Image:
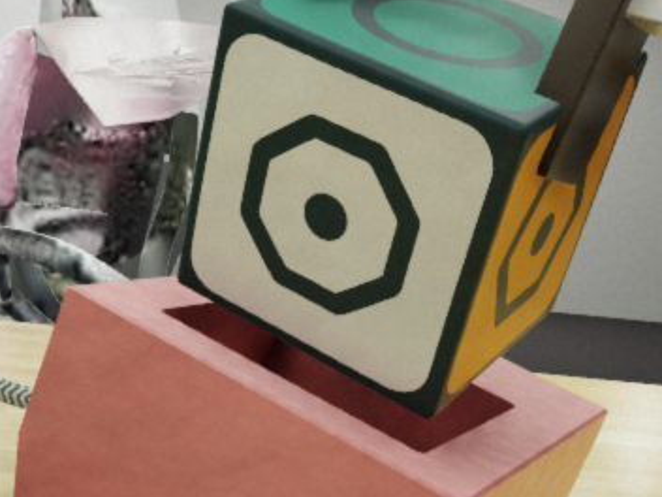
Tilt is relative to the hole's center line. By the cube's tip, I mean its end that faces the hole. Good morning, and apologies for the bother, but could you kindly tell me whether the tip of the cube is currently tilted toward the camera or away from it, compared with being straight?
Away
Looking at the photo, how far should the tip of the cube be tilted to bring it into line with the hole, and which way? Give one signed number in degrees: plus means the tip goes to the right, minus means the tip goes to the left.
-6°
